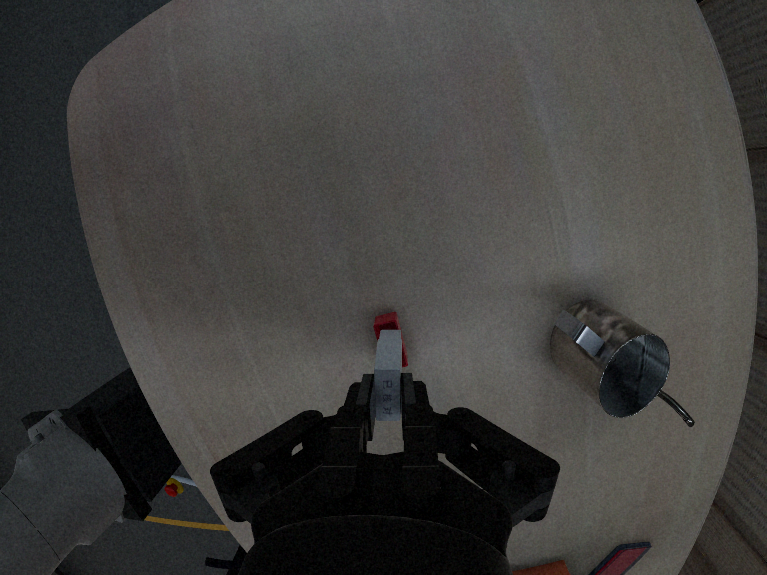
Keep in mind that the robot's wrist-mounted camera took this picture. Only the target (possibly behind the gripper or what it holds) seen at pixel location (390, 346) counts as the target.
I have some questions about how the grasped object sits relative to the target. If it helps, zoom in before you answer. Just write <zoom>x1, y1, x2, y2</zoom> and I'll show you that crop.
<zoom>340, 290, 450, 400</zoom>
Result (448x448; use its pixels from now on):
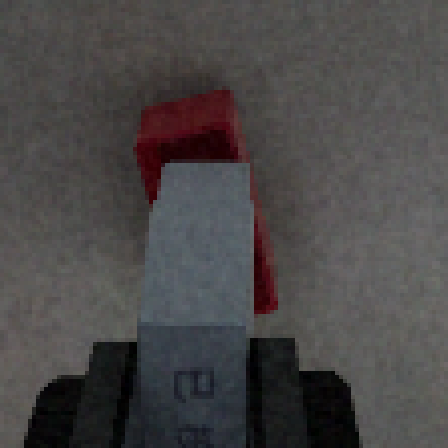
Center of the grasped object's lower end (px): (208, 254)
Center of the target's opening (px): (207, 229)
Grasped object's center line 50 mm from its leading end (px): (198, 391)
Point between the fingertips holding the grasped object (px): (195, 422)
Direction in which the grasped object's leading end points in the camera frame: [0.05, -0.22, 0.98]
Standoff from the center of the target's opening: 3.6 mm
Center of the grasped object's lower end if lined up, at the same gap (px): (207, 237)
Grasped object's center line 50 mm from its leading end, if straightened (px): (199, 390)
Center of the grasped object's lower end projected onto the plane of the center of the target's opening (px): (208, 246)
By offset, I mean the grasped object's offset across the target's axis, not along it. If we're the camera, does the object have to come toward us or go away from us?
toward us
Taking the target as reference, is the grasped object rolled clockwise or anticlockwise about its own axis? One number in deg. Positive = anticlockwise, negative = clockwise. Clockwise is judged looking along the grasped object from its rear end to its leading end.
-13
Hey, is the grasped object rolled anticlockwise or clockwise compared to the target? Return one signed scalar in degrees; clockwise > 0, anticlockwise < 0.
13
